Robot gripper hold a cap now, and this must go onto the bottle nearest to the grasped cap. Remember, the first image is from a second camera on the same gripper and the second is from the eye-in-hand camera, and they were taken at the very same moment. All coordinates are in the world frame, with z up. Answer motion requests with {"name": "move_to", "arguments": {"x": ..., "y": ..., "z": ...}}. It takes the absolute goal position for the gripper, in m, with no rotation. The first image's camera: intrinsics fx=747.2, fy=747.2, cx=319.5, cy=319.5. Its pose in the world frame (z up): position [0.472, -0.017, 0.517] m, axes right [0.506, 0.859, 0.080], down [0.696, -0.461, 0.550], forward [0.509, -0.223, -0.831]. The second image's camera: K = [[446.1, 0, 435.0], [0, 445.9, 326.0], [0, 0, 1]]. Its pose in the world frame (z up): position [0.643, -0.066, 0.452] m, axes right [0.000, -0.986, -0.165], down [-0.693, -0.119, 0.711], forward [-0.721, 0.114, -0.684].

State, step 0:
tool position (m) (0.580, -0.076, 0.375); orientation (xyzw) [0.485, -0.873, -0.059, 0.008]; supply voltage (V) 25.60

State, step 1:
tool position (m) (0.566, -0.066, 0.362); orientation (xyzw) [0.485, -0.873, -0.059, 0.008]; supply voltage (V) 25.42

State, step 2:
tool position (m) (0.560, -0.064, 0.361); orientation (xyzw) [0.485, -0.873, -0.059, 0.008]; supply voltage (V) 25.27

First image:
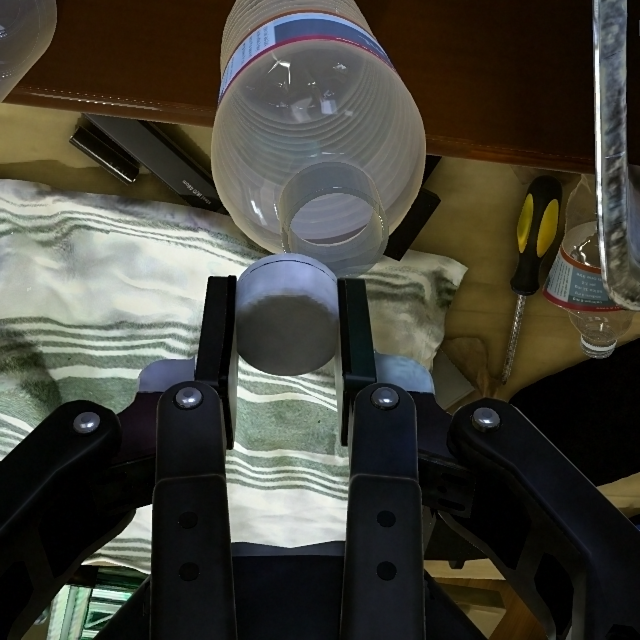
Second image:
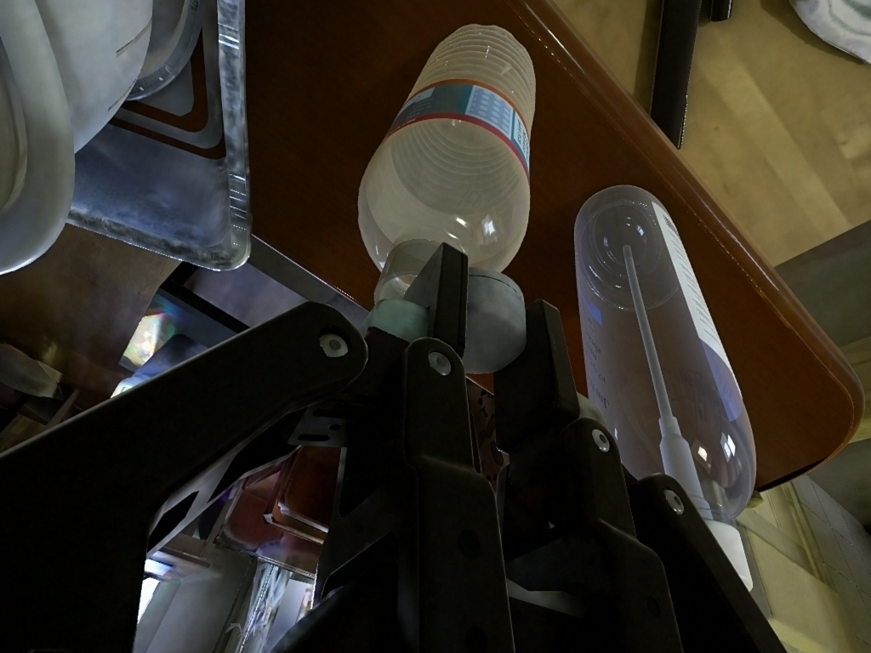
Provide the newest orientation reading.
[0.485, -0.873, -0.059, 0.008]
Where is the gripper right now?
(0.560, -0.064, 0.361)
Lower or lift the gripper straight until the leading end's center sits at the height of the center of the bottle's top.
{"name": "move_to", "arguments": {"x": 0.560, "y": -0.064, "z": 0.358}}
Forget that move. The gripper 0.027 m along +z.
{"name": "move_to", "arguments": {"x": 0.560, "y": -0.064, "z": 0.388}}
